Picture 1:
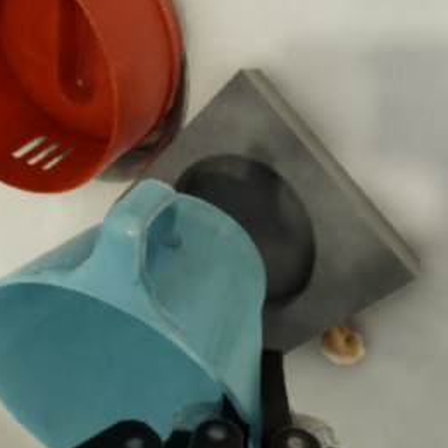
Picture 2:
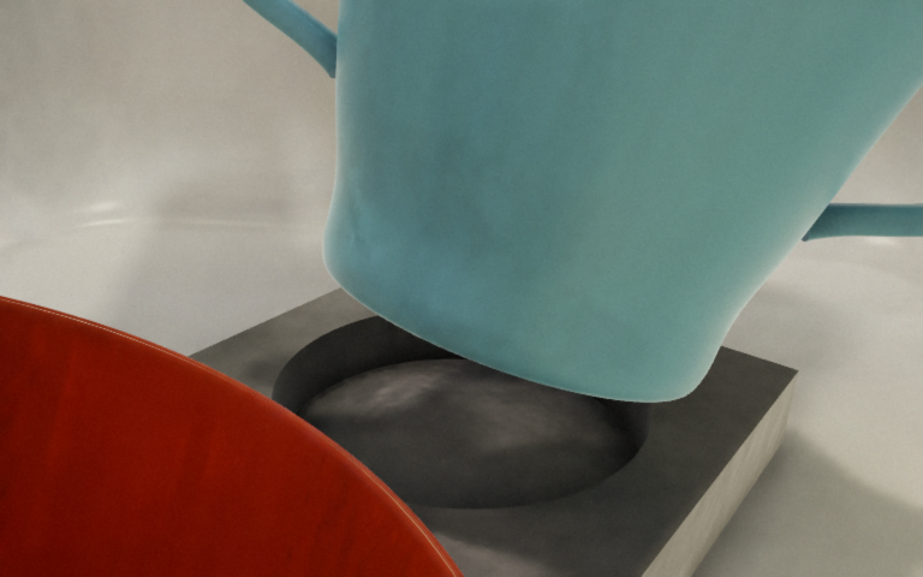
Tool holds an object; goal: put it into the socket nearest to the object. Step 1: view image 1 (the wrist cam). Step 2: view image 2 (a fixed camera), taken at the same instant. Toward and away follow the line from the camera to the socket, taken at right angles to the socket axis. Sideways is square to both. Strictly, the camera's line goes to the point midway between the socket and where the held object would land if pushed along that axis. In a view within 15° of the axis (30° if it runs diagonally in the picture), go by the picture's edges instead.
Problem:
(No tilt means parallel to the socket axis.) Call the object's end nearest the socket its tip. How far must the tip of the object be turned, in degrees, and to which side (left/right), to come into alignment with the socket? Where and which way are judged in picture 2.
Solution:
15.9 degrees, right

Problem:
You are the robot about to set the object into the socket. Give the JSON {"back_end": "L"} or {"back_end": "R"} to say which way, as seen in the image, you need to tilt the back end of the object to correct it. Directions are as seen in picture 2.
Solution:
{"back_end": "L"}

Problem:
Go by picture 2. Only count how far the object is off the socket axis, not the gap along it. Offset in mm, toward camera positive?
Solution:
9.8 mm

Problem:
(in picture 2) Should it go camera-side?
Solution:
No.

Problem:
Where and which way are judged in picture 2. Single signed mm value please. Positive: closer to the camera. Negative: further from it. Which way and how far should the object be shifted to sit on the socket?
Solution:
-9.8

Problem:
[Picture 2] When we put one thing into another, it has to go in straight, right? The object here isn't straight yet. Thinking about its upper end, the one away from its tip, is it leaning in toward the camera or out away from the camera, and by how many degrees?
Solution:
Out away from the camera, 12.1 degrees.

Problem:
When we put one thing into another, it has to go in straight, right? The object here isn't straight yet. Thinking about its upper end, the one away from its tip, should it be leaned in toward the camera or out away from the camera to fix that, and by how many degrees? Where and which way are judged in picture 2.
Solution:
In toward the camera, 12.1 degrees.

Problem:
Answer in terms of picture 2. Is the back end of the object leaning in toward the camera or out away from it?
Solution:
away

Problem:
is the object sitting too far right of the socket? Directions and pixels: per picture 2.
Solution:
yes
